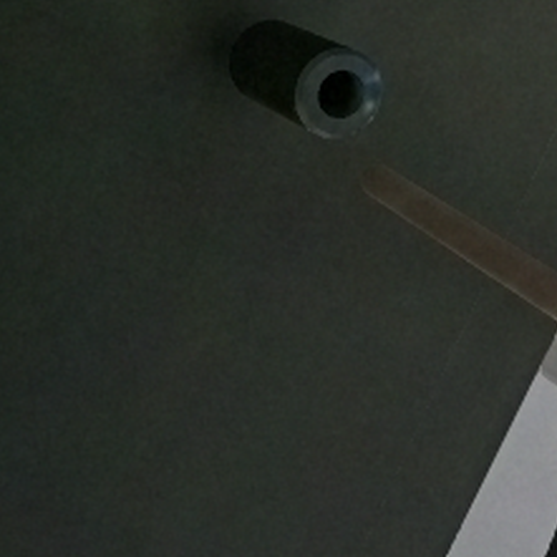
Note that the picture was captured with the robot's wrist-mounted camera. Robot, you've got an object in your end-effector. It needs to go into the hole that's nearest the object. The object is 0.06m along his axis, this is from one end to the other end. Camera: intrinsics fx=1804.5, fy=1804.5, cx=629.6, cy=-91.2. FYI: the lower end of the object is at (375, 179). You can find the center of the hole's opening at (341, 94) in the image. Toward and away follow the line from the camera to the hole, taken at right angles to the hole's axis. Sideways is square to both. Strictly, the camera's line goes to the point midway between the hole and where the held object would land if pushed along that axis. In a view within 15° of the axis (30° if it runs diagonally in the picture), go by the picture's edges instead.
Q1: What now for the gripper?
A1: Shift the object 4.1 mm toward the top of the picture and 4.5 mm toward the viewer. Then guide it straight in.
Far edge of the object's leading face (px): (388, 185)
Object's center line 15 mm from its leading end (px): (468, 239)
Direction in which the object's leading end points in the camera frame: [-0.51, -0.12, 0.85]
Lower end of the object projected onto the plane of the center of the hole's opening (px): (366, 174)
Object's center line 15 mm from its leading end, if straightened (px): (468, 230)
